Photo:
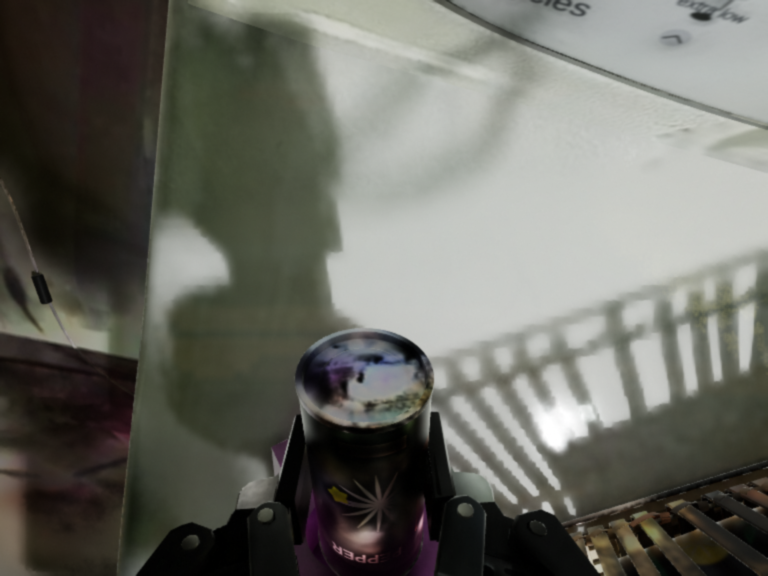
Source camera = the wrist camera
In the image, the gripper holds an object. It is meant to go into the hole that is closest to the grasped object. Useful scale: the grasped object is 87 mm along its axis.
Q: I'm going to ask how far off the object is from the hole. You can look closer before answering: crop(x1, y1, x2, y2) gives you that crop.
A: crop(240, 196, 620, 576)
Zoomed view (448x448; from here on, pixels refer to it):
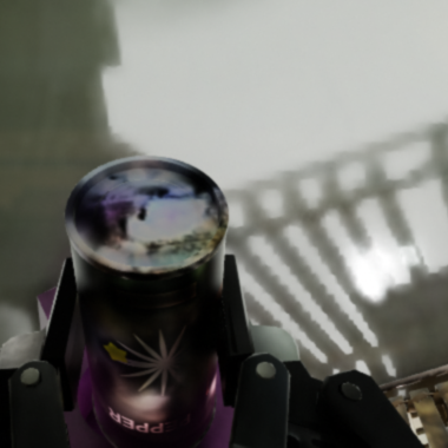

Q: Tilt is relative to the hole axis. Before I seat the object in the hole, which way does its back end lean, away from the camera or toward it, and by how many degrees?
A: Toward the camera, by 13.5 degrees.

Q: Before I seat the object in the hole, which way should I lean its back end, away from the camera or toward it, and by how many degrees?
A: Away from the camera, by 13.5 degrees.

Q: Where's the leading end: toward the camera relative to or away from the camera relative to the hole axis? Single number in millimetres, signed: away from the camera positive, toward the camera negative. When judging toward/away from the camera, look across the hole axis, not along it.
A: -7.2

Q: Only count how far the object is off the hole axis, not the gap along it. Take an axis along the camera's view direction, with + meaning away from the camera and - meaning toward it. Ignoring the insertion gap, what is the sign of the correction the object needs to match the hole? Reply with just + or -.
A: +

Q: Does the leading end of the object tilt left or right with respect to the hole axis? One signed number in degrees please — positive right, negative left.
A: 1.0
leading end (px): (154, 394)
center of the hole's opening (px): (137, 389)
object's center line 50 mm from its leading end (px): (149, 301)
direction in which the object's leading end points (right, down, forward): [0.01, 0.83, 0.55]
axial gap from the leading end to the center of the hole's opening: 5.3 mm
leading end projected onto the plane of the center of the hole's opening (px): (154, 405)
